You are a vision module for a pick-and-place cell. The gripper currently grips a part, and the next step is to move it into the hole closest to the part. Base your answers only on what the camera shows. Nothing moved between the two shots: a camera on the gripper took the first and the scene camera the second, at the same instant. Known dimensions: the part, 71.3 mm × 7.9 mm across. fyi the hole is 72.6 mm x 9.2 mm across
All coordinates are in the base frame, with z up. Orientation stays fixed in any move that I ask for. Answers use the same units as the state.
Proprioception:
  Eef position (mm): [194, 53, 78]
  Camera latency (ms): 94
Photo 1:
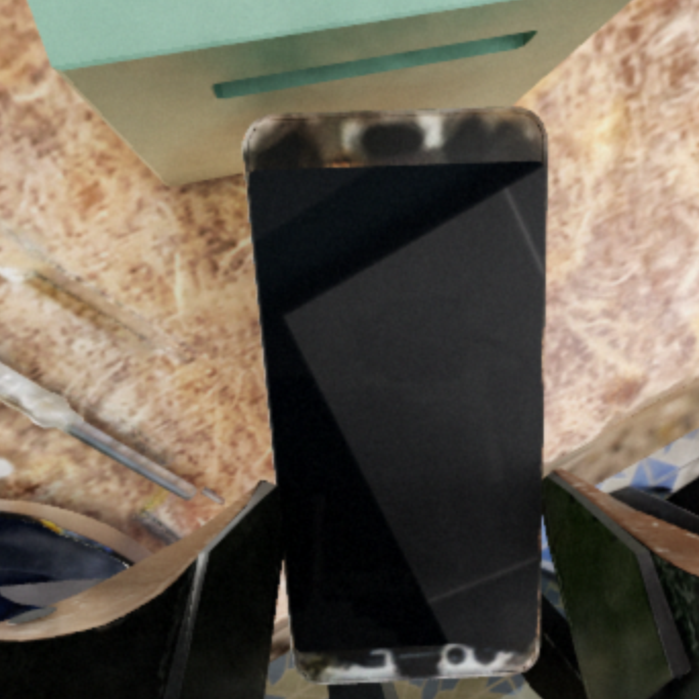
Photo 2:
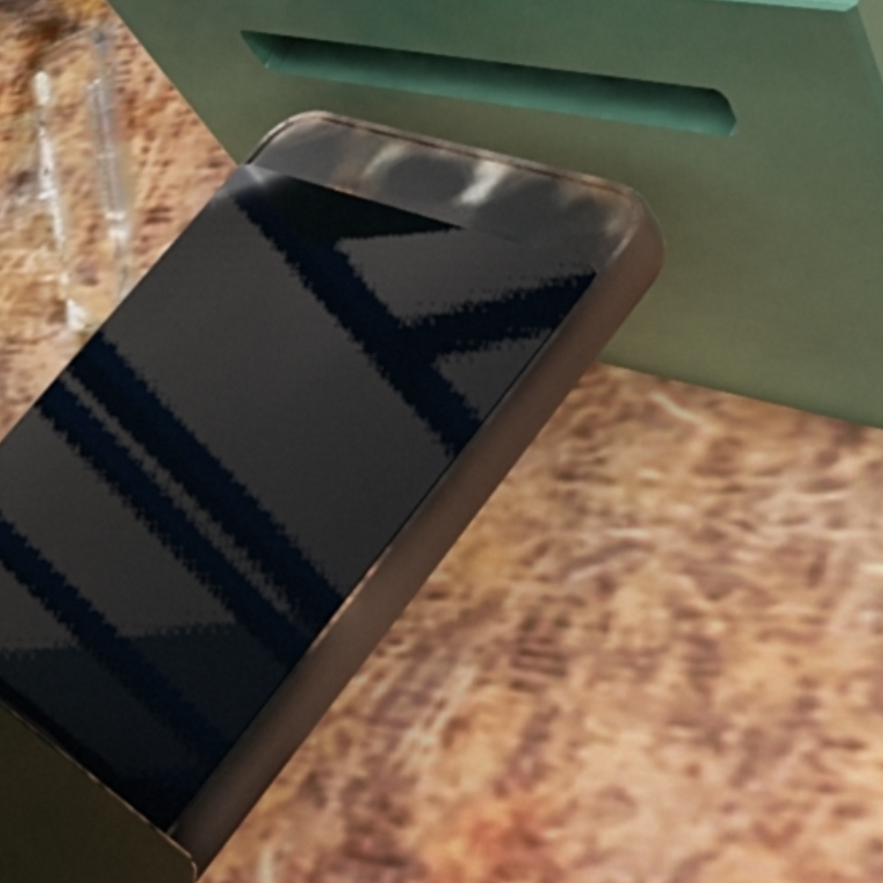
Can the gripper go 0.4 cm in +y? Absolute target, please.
[194, 57, 78]
